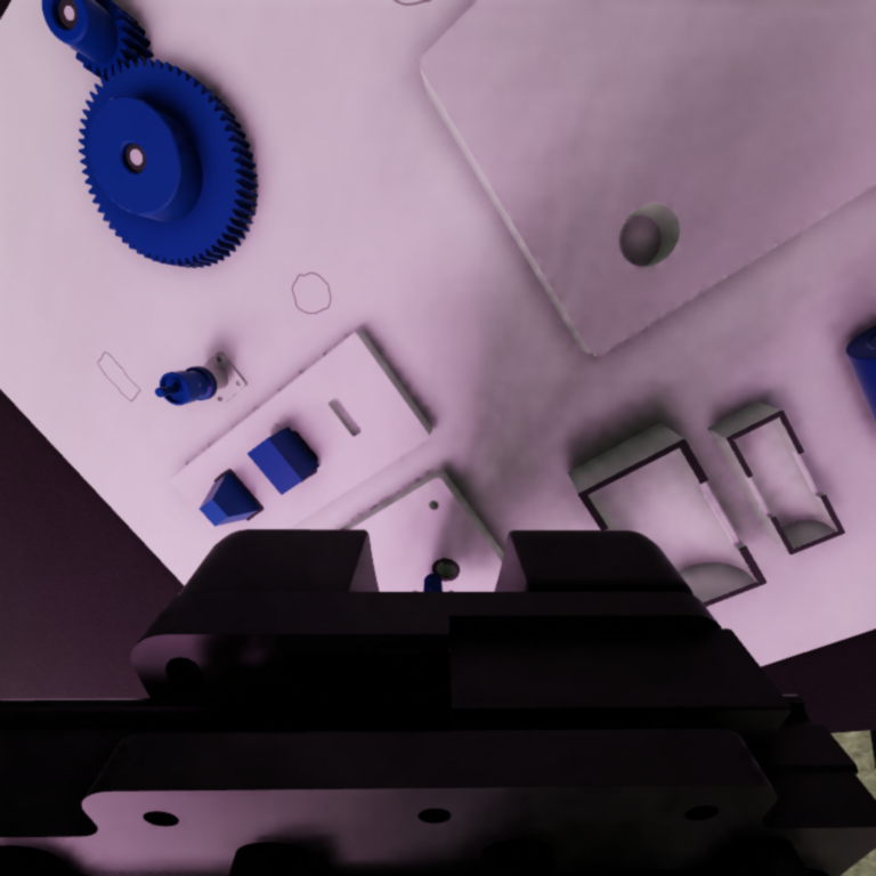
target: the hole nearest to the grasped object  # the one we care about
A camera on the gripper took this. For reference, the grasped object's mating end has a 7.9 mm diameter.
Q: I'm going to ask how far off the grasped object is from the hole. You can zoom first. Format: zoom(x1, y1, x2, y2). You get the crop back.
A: zoom(380, 520, 500, 640)
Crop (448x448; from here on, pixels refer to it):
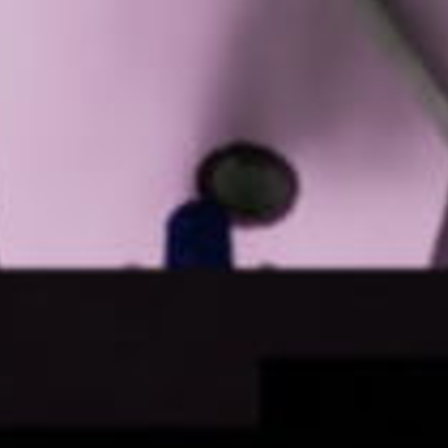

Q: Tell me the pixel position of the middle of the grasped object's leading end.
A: (198, 229)

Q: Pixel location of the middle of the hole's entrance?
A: (247, 186)

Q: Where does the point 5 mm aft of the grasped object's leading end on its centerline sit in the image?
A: (198, 251)

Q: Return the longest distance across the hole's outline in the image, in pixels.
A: 73 px

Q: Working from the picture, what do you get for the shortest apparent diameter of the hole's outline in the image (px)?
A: 61 px

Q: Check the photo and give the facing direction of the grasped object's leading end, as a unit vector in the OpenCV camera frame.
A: [-0.02, -0.12, 0.99]

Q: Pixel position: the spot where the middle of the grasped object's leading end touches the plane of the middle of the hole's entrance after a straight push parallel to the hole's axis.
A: (203, 207)

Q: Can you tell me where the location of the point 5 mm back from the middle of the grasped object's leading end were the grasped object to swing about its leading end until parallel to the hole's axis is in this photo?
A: (192, 257)

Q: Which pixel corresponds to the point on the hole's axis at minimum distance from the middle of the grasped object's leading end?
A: (243, 208)

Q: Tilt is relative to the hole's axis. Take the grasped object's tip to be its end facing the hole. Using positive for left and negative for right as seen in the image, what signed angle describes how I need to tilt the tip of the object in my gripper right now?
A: -6.7°

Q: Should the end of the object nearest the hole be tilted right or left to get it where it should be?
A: right

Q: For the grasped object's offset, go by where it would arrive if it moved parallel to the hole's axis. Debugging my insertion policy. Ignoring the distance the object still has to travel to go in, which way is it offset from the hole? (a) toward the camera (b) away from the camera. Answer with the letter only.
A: b

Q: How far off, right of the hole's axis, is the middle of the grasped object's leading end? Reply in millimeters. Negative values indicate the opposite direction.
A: -4.6
